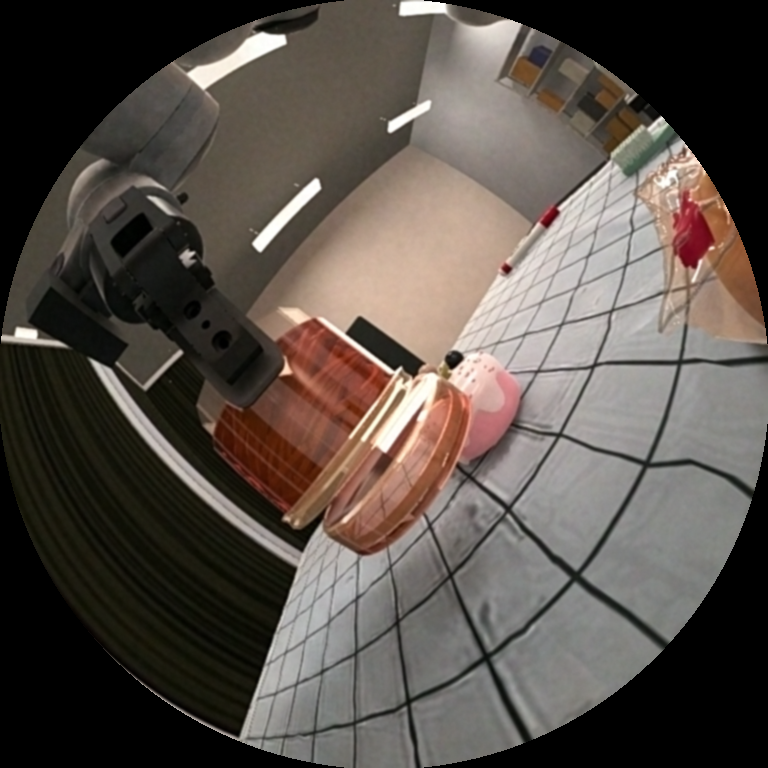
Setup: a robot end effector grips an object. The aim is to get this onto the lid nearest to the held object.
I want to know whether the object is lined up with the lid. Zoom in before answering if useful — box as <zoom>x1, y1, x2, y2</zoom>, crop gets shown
<zoom>200, 260, 520, 580</zoom>
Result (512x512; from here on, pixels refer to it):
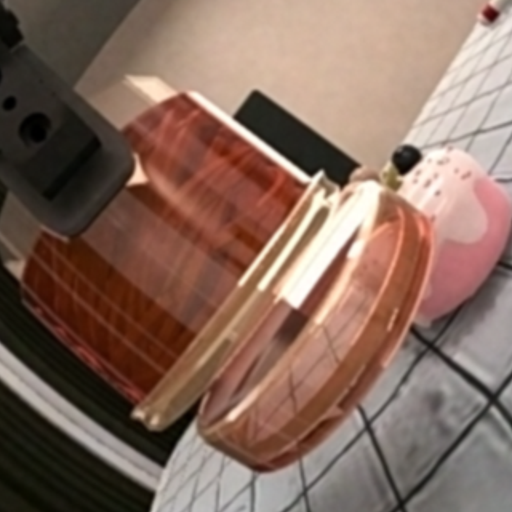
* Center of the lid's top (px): (279, 302)
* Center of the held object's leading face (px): (245, 308)
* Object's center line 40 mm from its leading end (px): (132, 217)
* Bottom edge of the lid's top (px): (193, 423)
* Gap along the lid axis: 4.4 mm
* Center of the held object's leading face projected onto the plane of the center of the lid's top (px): (258, 317)
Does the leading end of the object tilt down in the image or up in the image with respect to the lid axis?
Down
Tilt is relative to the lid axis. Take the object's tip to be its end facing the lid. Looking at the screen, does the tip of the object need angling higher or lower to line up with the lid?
Higher
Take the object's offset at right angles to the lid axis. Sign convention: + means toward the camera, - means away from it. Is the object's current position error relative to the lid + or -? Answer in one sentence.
The error is -.
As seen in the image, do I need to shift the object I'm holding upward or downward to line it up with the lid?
upward
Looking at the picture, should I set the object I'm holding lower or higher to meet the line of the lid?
higher
